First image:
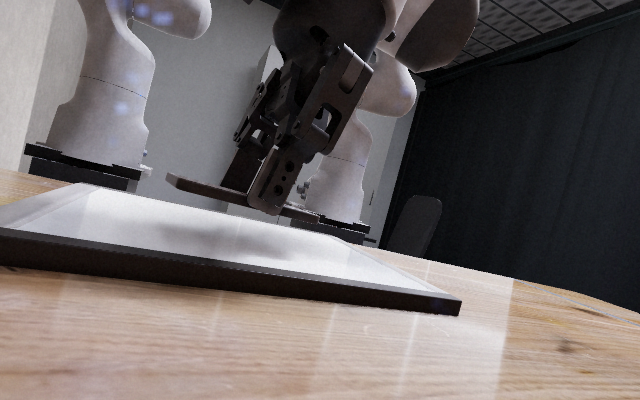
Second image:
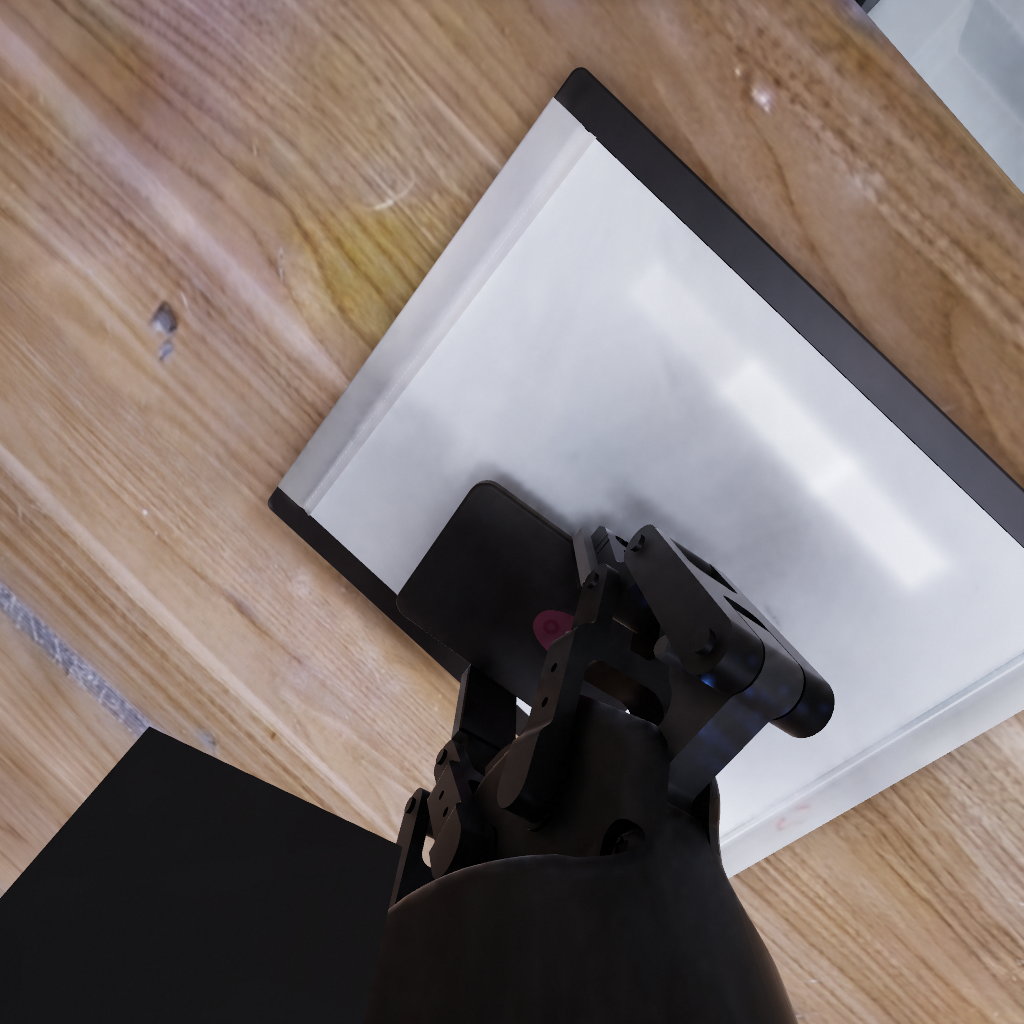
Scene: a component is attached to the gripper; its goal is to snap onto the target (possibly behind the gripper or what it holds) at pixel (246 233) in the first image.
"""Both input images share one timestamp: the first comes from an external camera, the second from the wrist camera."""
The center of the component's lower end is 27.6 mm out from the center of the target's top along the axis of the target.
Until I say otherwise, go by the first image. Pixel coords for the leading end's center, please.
(241, 202)

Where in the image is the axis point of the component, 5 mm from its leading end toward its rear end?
(243, 196)

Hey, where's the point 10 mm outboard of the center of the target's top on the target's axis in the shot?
(249, 222)

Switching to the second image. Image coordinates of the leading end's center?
(539, 613)

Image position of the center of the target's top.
(647, 556)

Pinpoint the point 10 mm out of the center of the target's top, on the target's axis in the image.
(647, 565)

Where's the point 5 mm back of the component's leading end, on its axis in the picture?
(538, 619)

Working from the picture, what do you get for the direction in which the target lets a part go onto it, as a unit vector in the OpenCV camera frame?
[0.22, -0.27, 0.94]

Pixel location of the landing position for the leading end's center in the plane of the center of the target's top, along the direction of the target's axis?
(550, 584)

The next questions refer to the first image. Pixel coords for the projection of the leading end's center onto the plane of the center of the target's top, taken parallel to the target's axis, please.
(231, 240)

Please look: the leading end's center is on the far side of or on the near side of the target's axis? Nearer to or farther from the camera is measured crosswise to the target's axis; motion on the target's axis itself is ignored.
Near side

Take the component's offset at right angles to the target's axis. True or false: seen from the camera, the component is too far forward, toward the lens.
True

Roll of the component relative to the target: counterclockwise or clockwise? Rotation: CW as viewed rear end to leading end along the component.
Counterclockwise

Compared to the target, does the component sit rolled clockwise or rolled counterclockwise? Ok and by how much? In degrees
Counterclockwise, 6.5 degrees

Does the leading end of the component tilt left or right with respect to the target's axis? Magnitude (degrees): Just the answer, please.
Left, 1.6 degrees

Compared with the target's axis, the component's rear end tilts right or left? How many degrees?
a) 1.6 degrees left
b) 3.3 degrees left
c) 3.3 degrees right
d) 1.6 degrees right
d

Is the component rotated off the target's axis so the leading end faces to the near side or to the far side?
Near side

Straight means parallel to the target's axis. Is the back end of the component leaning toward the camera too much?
No
